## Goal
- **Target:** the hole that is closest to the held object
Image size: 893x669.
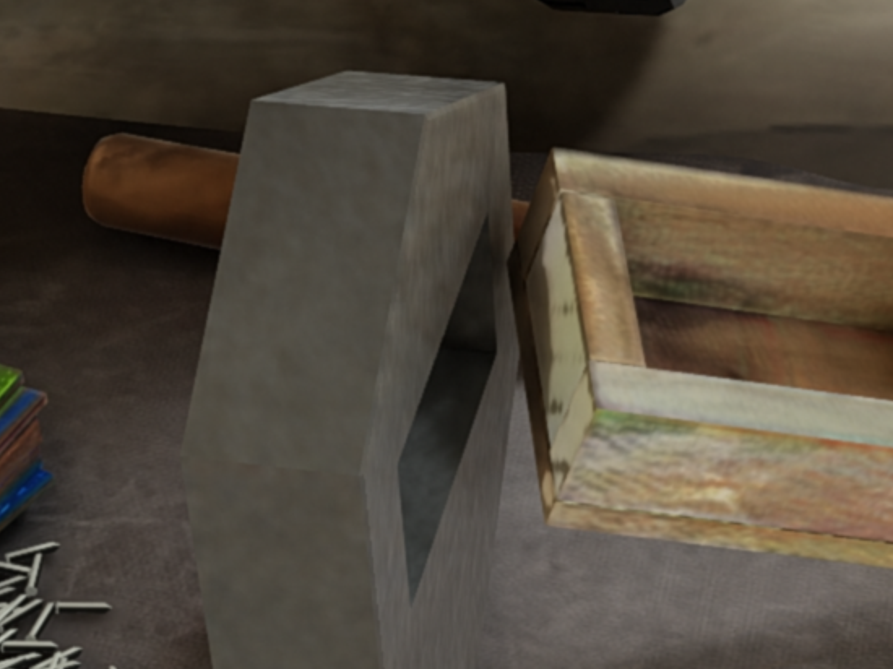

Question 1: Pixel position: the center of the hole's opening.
x=450, y=405
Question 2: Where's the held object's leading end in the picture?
x=547, y=331
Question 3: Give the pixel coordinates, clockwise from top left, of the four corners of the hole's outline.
x=488, y=210, x=497, y=351, x=410, y=610, x=397, y=465
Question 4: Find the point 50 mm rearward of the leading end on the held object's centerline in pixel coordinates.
x=761, y=360
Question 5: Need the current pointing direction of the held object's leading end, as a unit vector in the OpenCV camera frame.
[-0.97, -0.12, -0.20]
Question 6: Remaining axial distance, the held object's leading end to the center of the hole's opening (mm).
18.6 mm
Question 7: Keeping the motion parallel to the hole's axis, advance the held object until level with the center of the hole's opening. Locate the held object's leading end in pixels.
x=464, y=323
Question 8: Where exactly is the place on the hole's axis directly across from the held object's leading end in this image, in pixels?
x=533, y=413
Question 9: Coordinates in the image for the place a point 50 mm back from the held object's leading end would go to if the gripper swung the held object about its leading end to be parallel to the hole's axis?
x=775, y=353
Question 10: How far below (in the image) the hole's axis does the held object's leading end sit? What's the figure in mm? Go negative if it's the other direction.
-18.2
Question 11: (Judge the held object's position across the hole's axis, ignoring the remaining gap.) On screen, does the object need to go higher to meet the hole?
No
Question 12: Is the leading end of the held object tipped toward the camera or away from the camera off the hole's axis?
Toward
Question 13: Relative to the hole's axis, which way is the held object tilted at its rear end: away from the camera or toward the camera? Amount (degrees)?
Away, 26°
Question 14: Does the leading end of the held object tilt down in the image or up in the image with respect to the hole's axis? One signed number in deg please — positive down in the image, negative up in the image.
-2
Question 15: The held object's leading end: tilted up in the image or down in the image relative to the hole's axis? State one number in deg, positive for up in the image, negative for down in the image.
2
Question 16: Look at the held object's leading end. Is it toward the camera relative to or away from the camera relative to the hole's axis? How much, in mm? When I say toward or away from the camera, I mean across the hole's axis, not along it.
Away, 6.5 mm
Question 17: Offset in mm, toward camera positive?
-6.5 mm
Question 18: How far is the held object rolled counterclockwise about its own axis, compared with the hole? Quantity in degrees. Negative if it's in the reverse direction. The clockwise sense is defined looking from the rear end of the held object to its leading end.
3
